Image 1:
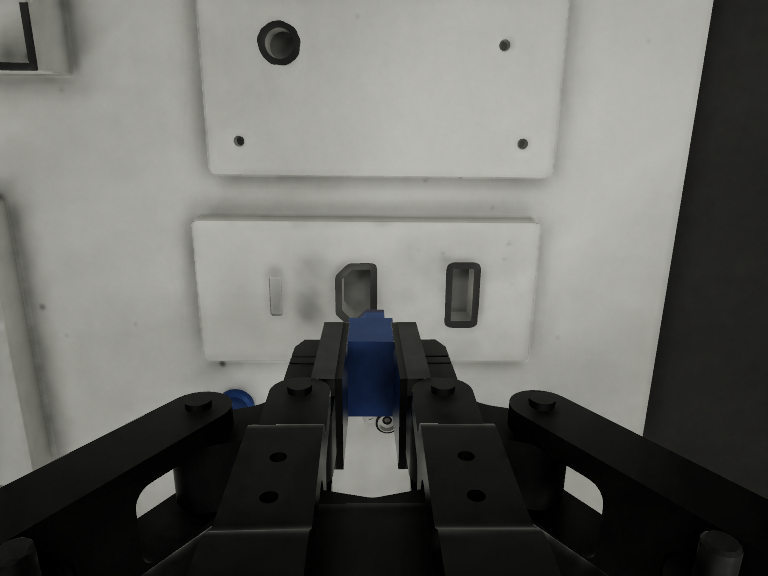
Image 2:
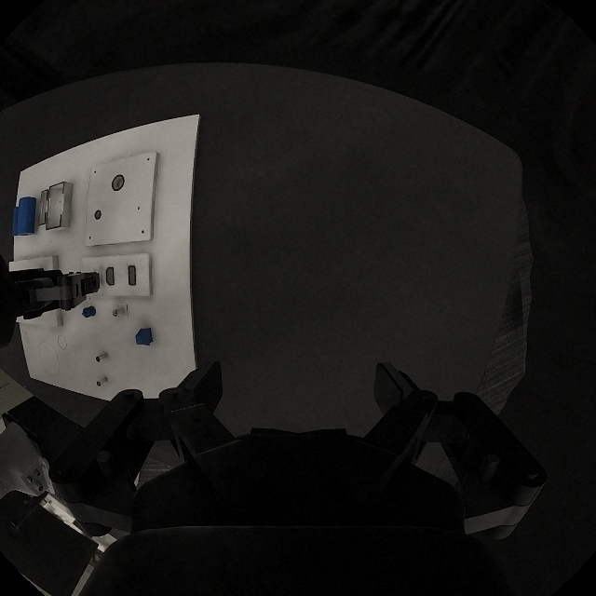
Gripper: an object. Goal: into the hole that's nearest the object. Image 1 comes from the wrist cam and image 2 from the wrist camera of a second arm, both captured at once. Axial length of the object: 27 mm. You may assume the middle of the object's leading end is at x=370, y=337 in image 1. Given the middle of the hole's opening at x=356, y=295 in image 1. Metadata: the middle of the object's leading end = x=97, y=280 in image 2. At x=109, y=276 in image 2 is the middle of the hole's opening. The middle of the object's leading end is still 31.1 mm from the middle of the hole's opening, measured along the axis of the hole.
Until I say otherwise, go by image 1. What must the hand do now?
Shift the object 5 mm left and 3 mm toward the camera. Then push it straight in.

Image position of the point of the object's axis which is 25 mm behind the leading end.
x=370, y=376

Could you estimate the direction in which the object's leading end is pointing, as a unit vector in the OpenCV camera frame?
[-0.02, -0.32, 0.95]

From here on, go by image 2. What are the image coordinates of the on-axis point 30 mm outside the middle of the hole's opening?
x=94, y=278

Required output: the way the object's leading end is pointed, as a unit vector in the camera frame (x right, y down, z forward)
[0.00, -0.16, 0.99]

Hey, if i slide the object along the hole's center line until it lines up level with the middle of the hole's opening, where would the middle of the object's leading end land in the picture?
x=112, y=278

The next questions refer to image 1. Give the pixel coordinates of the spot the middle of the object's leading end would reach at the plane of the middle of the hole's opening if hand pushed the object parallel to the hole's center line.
x=370, y=303
